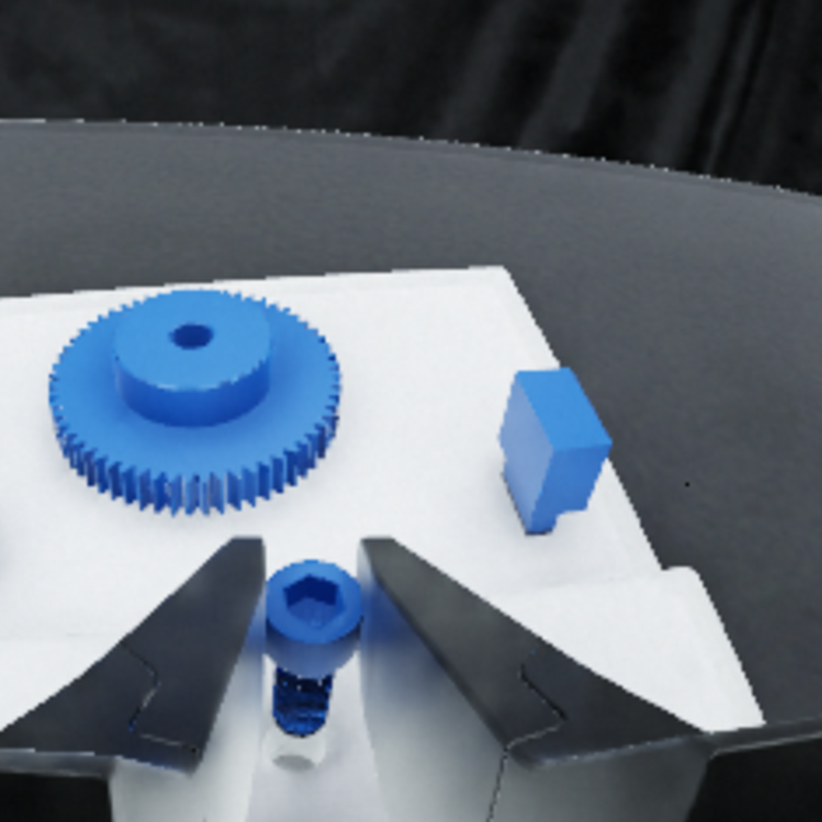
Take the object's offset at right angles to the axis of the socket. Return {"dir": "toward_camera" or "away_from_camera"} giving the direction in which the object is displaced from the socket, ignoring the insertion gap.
{"dir": "away_from_camera"}
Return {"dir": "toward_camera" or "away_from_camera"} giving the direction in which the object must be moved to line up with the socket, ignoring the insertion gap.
{"dir": "toward_camera"}
